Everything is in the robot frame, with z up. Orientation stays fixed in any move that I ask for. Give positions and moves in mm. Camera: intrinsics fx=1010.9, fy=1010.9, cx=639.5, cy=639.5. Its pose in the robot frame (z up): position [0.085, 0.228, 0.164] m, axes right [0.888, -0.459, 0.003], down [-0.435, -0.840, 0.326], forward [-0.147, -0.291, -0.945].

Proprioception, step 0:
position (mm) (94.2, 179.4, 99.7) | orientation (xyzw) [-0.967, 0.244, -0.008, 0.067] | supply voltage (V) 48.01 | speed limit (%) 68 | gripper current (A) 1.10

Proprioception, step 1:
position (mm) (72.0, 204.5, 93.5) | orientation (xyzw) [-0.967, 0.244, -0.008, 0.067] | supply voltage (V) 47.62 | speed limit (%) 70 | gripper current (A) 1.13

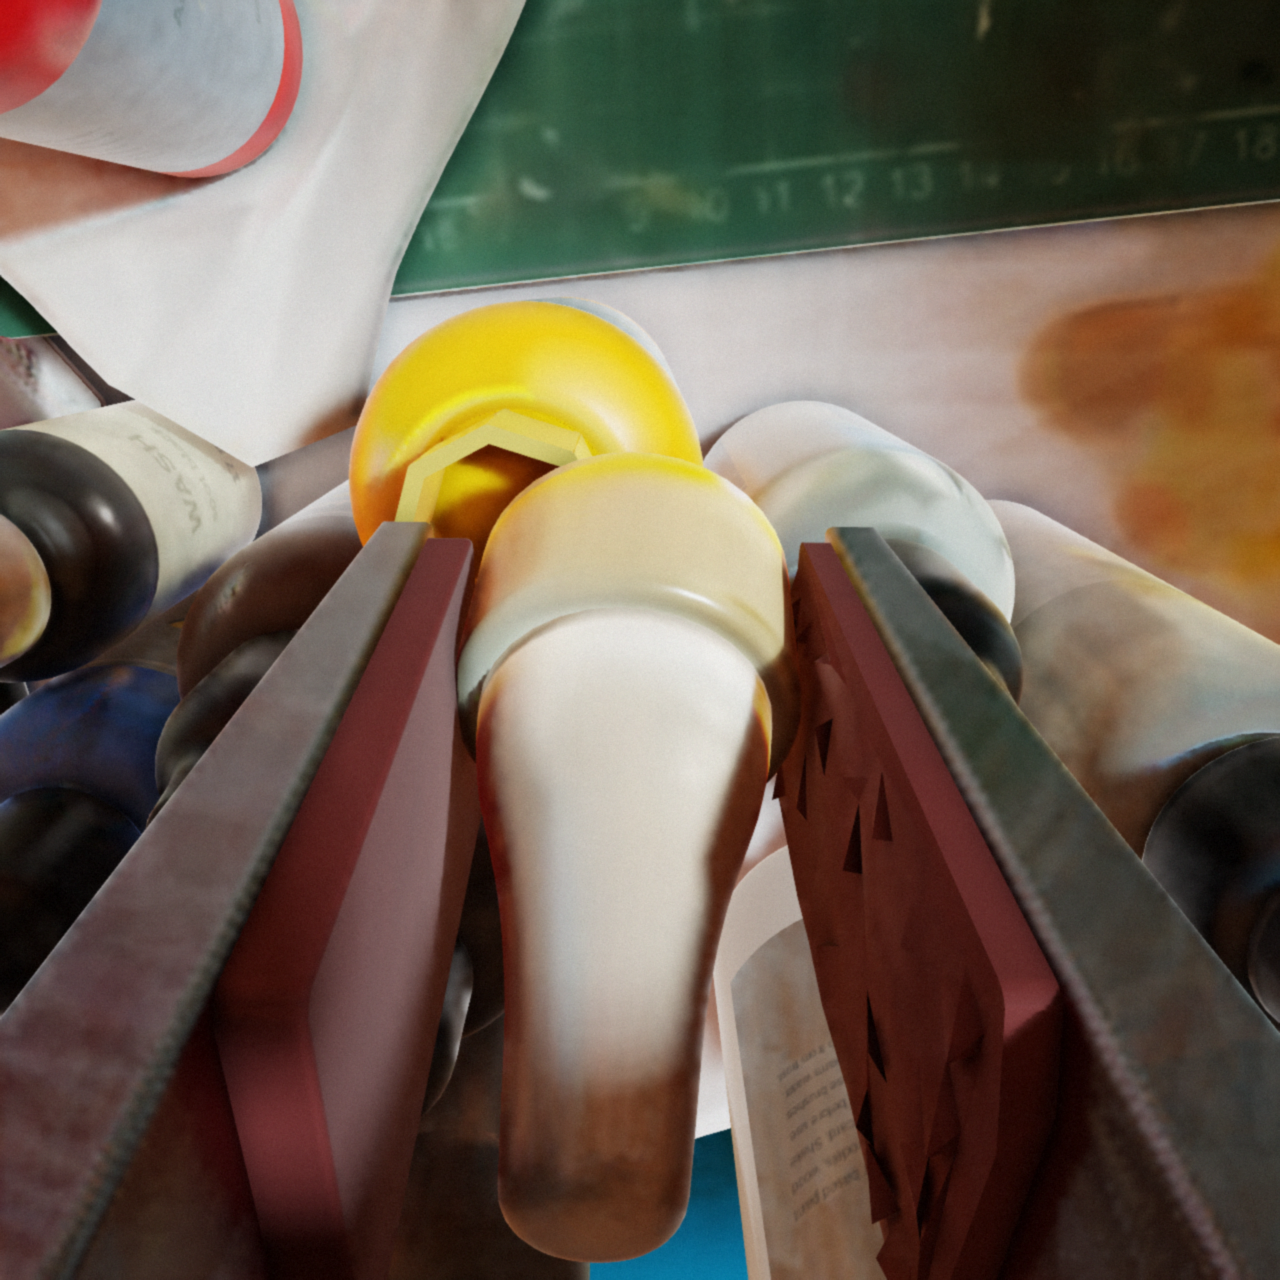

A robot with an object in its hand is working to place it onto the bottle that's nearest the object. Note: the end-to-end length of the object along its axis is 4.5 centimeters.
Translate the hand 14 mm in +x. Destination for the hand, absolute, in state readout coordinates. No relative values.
(86.0, 204.5, 93.5)

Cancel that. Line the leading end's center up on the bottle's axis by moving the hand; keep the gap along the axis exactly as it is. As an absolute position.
(63.8, 211.6, 93.5)

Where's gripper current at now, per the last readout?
1.13 A
